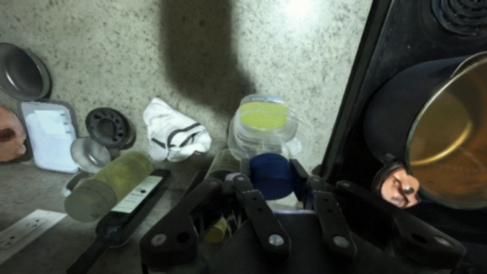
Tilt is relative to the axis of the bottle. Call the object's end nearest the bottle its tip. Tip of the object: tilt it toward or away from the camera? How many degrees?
Away, 26°
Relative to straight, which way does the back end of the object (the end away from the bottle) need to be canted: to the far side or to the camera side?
Camera side
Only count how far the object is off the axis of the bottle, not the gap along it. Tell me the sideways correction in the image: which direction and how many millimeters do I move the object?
Right, 9 mm
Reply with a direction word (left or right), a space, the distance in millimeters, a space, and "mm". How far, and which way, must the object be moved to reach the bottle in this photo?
right 9 mm
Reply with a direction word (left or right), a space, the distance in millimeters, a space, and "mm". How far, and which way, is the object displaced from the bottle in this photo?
left 9 mm
